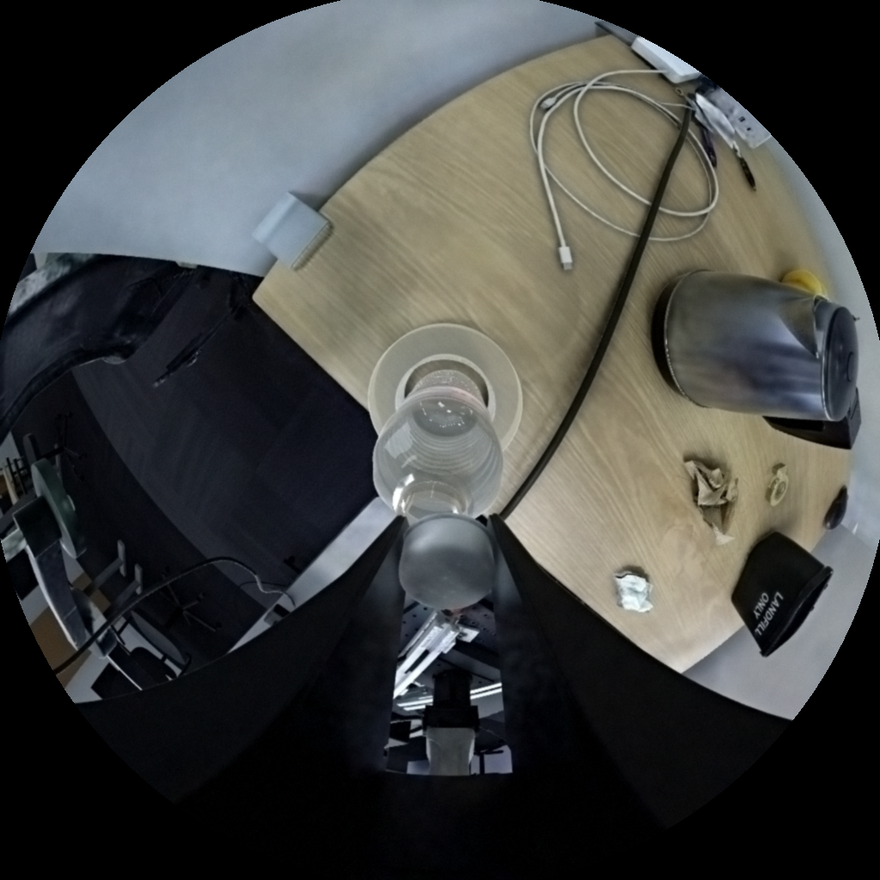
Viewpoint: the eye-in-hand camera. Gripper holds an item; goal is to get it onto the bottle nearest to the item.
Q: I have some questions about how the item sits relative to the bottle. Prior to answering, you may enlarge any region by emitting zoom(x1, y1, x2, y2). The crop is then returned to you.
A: zoom(380, 450, 530, 600)
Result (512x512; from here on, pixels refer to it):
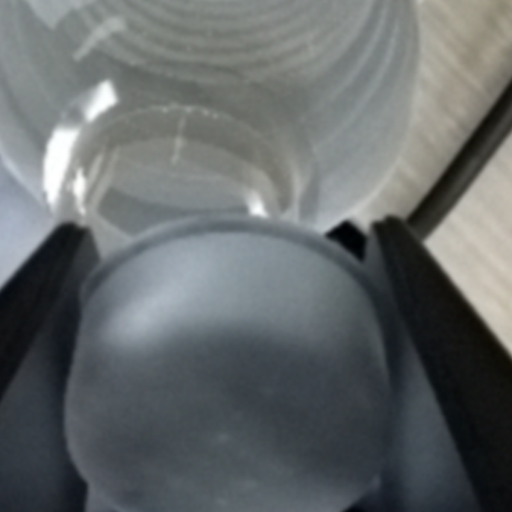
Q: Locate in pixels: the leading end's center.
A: (231, 349)
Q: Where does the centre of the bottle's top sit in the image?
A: (173, 250)
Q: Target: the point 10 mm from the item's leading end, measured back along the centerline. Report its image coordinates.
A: (228, 425)
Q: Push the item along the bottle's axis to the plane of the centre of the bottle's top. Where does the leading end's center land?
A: (235, 253)
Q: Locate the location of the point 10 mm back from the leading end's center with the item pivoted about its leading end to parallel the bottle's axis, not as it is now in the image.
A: (227, 427)
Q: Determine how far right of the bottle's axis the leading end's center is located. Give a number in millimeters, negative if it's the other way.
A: +6.2
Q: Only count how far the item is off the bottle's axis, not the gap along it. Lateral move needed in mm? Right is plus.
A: -6.2 mm
